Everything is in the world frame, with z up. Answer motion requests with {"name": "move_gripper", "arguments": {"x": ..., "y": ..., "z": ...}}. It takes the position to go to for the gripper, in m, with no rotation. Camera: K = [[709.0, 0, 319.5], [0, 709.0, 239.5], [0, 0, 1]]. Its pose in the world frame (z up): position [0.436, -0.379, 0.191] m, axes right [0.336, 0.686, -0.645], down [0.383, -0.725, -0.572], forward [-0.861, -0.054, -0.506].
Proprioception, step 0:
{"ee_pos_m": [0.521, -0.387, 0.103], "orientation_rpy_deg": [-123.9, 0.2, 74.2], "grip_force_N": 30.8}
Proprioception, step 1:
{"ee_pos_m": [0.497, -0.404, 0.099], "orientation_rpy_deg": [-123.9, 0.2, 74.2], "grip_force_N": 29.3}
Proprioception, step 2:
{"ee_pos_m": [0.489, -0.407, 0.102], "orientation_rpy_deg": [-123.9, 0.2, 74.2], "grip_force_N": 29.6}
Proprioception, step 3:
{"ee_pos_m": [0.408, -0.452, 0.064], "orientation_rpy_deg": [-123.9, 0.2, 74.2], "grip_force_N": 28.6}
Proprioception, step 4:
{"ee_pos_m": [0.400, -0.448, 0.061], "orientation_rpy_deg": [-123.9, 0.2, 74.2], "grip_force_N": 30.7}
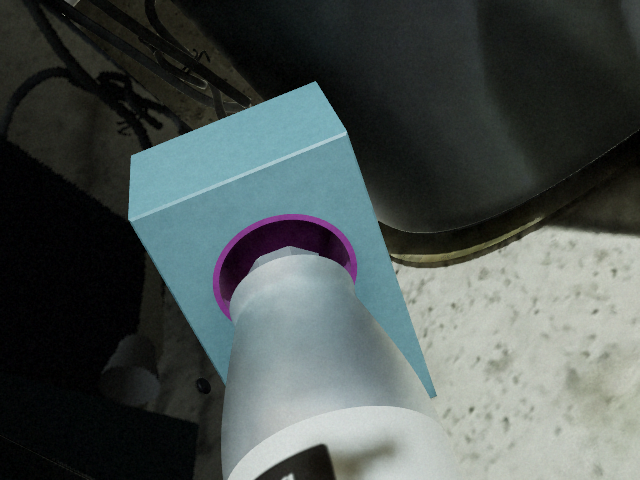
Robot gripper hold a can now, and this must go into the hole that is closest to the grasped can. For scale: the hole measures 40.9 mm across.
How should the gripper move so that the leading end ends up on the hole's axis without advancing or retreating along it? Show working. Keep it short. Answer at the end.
Now at [0.400, -0.448, 0.061]
Move by [0.000, -0.002, -0.004]
x: 0.400 + 0.000 = 0.400
y: -0.448 - 0.002 = -0.450
z: 0.061 - 0.004 = 0.057
Final answer: {"name": "move_gripper", "arguments": {"x": 0.400, "y": -0.450, "z": 0.057}}
